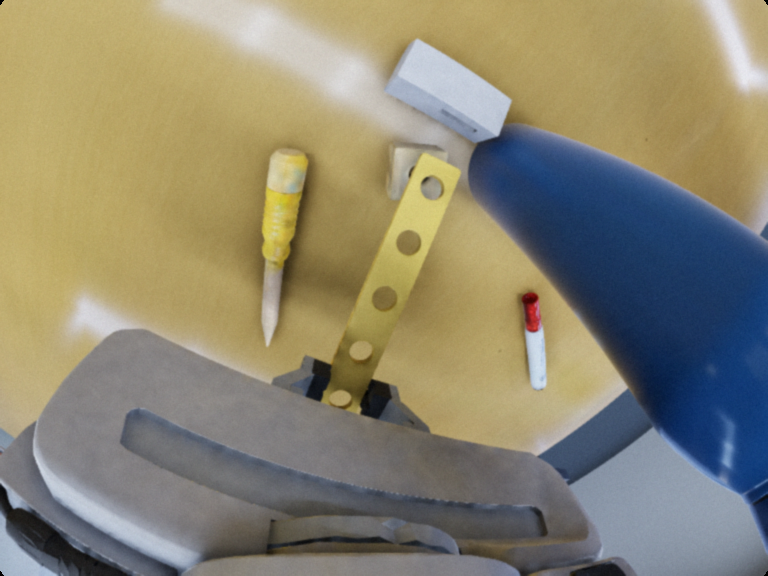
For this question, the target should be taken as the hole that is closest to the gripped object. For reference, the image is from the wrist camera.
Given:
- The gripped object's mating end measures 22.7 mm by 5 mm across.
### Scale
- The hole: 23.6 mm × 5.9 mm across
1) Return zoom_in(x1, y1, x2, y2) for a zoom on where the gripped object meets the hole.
zoom_in(300, 40, 570, 310)
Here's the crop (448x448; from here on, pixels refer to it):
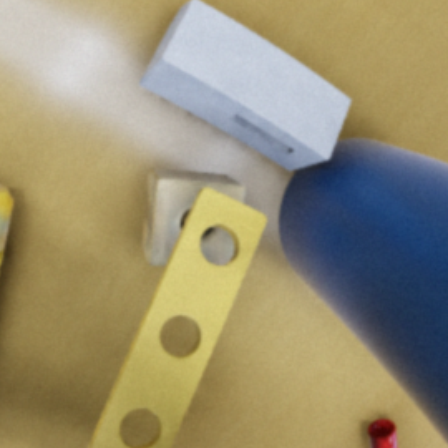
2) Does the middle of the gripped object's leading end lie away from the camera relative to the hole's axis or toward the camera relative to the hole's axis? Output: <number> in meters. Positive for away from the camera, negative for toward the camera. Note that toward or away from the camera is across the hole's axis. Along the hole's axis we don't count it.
-0.006
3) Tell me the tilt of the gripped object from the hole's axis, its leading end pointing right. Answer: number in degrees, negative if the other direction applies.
1
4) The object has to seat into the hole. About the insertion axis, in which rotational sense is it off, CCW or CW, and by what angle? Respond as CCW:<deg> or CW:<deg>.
CCW:7
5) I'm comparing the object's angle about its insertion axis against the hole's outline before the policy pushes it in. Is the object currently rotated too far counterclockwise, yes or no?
Yes.
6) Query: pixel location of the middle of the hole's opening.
[262, 134]
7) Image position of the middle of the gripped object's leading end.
[235, 201]
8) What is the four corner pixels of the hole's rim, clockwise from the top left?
[228, 118], [236, 114], [295, 151], [286, 154]
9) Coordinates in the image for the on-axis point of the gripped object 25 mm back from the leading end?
[204, 272]
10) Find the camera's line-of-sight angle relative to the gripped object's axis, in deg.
71°
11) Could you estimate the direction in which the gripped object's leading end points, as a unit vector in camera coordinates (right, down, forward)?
[0.40, -0.91, -0.09]
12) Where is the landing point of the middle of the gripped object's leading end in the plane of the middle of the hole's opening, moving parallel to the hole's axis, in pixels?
[267, 127]
